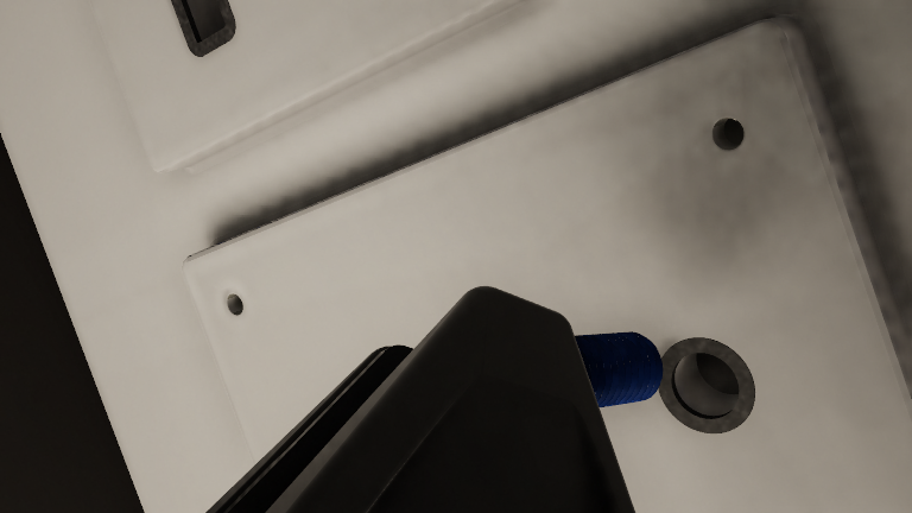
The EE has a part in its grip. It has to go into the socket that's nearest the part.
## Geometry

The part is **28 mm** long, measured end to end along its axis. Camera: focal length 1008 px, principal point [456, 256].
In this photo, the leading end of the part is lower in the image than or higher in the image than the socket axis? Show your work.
Leading end at [633, 366], socket at [704, 386]
Gap along the axis ≈ 12.9 mm
Pushed straight in, it lands at [673, 334]
Its miss has a component of 44.7 px toward the top of the picture
Scale that way ≈ 7.39 px/mm
Offset = 44.7 / 7.39 = 6.0 mm
=> Higher
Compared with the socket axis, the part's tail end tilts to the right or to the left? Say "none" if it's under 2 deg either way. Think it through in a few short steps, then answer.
Leading end at [633, 366]
10 mm back along its center line: [582, 372]
If it were straight, that would be at [595, 396]
The difference has a component of 15.9 px to the left
At about 8.58 px/mm, that's 15.9 / 8.58 = 1.9 mm
Its tail end leans asin(1.9 / 10) = 11° that way, so its leading end points to the right
=> Left
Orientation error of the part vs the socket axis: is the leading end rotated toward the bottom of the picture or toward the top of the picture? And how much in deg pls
13 deg down
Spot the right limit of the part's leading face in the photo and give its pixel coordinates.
[663, 374]
